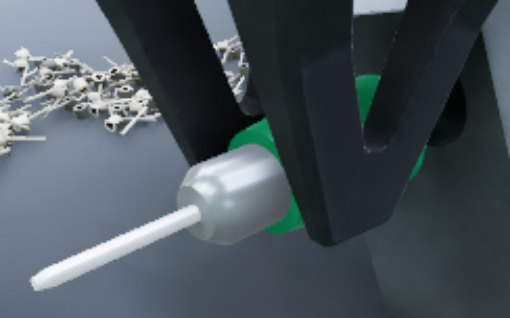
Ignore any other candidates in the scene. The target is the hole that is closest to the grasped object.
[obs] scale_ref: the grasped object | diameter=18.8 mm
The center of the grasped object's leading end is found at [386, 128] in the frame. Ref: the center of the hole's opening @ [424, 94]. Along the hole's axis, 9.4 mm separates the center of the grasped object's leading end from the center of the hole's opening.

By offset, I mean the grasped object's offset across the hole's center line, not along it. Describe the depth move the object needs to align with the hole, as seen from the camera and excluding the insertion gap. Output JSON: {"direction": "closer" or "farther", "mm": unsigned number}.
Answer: {"direction": "closer", "mm": 1.3}

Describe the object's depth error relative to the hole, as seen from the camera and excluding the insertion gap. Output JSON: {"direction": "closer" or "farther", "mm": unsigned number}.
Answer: {"direction": "farther", "mm": 1.3}

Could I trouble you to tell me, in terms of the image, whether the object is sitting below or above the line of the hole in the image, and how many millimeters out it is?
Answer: Below, 2.3 mm

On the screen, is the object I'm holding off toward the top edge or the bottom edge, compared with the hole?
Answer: bottom

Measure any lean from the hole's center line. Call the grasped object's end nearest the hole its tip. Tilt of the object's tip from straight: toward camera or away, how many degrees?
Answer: Away, 7°
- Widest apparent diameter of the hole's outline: 115 px
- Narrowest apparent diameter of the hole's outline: 73 px
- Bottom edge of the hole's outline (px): [448, 146]
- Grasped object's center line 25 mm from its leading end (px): [273, 178]
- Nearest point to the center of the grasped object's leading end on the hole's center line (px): [384, 113]
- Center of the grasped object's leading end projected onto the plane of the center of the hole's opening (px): [425, 108]
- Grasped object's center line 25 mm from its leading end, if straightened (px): [265, 187]
